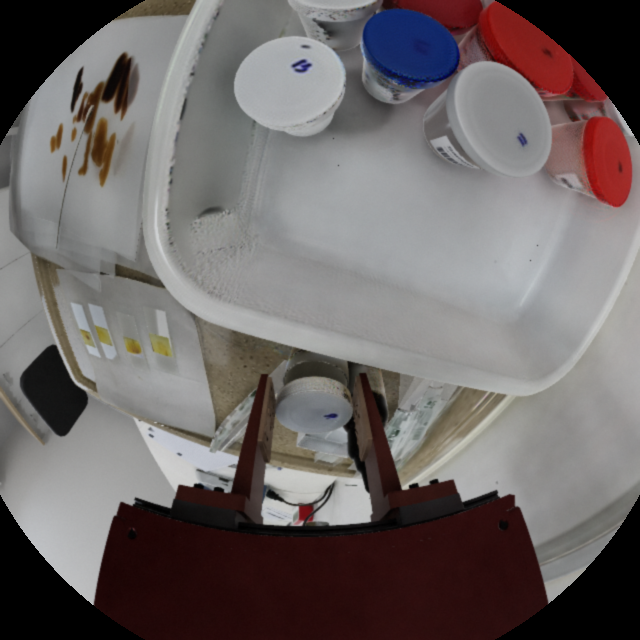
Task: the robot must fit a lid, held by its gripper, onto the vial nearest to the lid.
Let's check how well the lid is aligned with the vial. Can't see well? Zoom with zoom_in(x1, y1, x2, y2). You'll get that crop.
zoom_in(260, 320, 370, 430)
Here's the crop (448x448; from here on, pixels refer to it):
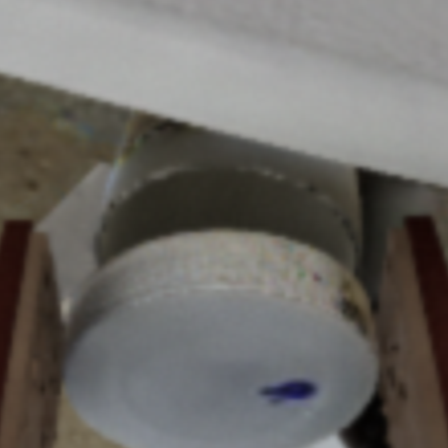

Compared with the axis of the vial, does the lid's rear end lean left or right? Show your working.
Leading end at (219, 332)
10 mm back along its center line: (221, 390)
If it were straight, that would be at (214, 388)
The difference has a component of 7.1 px right
At about 7.52 px/mm, that's 7.1 / 7.52 = 0.9 mm
Its rear end leans asin(0.9 / 10) = 5° that way, so its leading end points left
Answer: right

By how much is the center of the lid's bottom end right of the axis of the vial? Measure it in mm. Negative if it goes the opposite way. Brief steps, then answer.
Leading end at (219, 332), vial at (227, 264)
Gap along the axis ≈ 9.7 mm
Pushed straight on, it lands at (224, 281)
Its miss has a component of 2.0 px left
Scale that way ≈ 6.89 px/mm
Offset = 2.0 / 6.89 = 0.3 mm
Answer: -0.3

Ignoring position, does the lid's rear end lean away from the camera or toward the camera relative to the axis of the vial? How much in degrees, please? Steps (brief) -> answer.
Leading end at (219, 332)
10 mm back along its center line: (221, 390)
If it were straight, that would be at (214, 388)
The difference has a component of 1.2 px away from the camera
At about 4.34 px/mm, that's 1.2 / 4.34 = 0.3 mm
Its rear end leans asin(0.3 / 10) = 2° that way, so its leading end points toward the camera
Answer: 2° away

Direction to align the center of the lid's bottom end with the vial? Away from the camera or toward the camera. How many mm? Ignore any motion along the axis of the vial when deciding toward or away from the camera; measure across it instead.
3.8 mm toward

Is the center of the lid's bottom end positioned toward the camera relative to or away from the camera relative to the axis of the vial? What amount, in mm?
3.8 mm away

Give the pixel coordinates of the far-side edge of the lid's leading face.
(211, 414)

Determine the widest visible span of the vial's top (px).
270

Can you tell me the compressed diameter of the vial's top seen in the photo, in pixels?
184

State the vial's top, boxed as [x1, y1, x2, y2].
[93, 164, 362, 348]

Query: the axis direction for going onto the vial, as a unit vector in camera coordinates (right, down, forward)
[0.05, -0.53, 0.85]

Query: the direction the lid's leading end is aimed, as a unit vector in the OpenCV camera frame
[-0.04, -0.56, 0.83]
